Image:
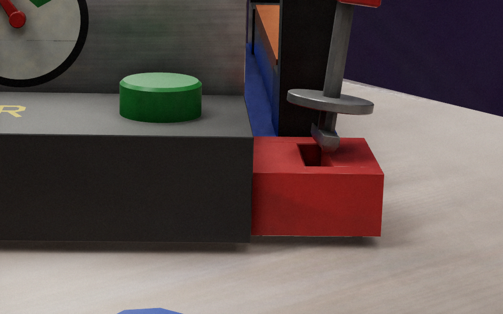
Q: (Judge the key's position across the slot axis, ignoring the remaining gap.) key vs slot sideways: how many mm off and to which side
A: 2.6 mm, right
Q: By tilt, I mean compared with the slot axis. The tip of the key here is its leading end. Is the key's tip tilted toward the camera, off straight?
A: Yes.
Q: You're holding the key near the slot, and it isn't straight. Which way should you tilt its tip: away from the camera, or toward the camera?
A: away
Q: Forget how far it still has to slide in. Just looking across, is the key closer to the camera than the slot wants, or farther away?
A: farther away
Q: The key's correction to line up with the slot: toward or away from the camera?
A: Toward
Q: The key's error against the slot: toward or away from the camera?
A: Away
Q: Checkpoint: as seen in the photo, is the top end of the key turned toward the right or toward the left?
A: right
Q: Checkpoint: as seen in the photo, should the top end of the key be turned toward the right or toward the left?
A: left
